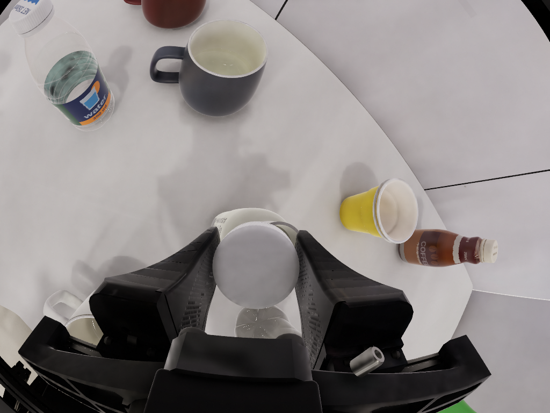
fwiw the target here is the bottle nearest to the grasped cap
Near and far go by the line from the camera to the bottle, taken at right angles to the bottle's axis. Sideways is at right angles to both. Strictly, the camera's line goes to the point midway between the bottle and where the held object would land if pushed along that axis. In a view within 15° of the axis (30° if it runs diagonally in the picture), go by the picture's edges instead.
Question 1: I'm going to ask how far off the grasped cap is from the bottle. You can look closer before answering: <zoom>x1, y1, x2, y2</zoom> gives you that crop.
<zoom>150, 180, 340, 370</zoom>
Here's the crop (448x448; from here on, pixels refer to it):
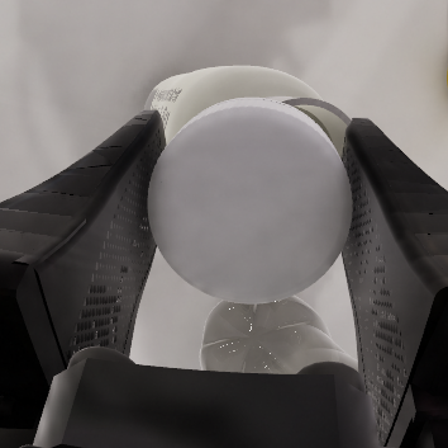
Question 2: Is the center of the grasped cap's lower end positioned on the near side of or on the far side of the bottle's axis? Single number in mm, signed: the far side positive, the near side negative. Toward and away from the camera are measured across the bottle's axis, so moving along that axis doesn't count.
-12.9
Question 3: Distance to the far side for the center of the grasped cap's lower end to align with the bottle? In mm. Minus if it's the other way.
12.9
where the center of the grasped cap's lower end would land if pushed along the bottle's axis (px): (241, 183)
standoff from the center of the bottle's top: 8.7 mm
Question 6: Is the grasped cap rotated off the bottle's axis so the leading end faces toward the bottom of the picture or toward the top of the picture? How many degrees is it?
11° up
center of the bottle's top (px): (304, 168)
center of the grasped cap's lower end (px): (251, 189)
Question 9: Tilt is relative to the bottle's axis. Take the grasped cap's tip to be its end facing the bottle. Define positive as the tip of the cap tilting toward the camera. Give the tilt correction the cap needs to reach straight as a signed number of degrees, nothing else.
15
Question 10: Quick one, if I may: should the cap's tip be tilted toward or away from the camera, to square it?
Toward
